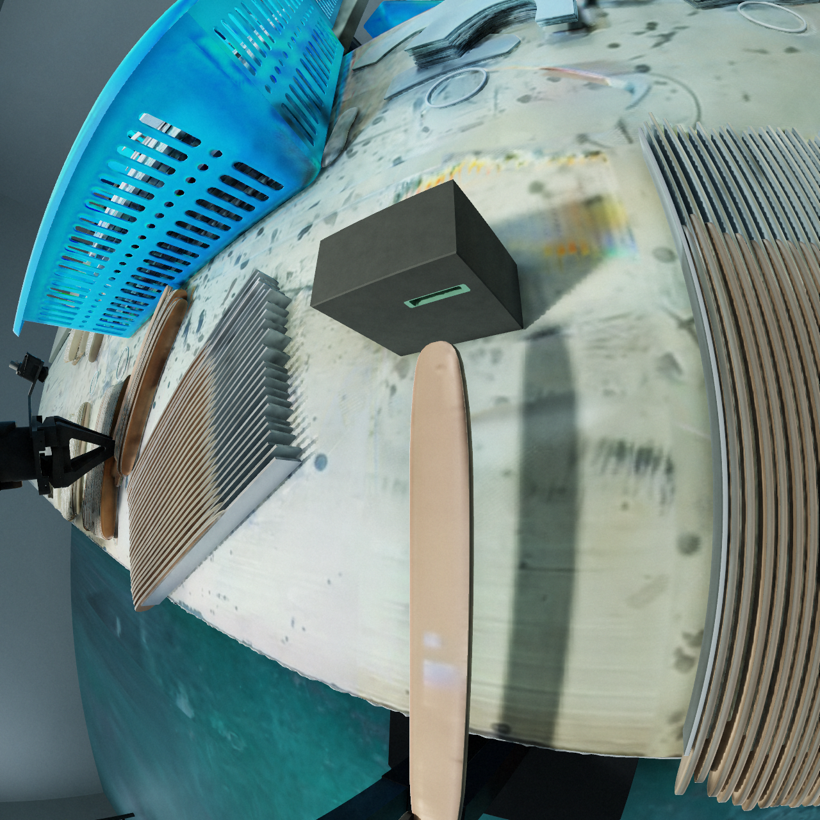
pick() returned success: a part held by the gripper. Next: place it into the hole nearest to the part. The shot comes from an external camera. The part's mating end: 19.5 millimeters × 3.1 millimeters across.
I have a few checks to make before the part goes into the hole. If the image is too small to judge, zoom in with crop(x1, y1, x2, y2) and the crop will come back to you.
crop(290, 260, 640, 610)
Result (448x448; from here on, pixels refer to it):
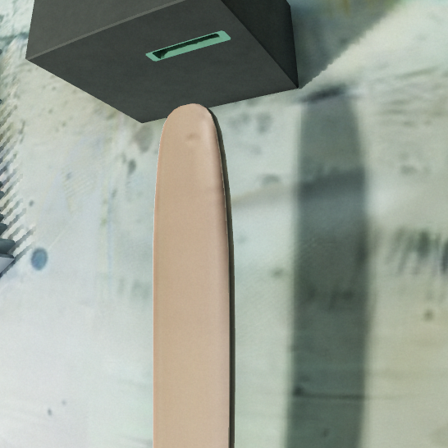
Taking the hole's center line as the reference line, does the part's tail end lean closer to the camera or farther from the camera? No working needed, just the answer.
farther
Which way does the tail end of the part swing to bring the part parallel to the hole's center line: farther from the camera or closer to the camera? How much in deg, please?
3 deg closer
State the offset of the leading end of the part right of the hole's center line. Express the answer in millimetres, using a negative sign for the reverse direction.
1
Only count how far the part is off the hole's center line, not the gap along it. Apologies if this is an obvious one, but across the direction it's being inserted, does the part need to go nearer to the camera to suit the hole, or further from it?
nearer
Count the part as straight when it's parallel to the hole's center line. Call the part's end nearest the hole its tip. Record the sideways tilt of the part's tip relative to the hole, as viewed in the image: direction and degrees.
Left, 2°
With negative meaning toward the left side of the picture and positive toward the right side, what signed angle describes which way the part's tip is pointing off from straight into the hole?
-2°
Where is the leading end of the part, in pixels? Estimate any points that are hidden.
(189, 106)
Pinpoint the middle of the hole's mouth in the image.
(187, 46)
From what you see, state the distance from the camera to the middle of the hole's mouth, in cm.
14.2 cm
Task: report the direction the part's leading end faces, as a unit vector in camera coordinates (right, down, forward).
[-0.01, -0.98, 0.21]
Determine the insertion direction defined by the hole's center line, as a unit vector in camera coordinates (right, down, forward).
[0.03, -0.97, 0.26]
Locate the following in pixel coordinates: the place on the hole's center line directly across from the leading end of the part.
(187, 102)
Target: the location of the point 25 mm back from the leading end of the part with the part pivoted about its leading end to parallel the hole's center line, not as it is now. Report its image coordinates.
(188, 199)
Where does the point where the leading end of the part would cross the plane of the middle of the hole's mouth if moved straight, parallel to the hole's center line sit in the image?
(189, 50)
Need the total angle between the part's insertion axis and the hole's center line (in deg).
3
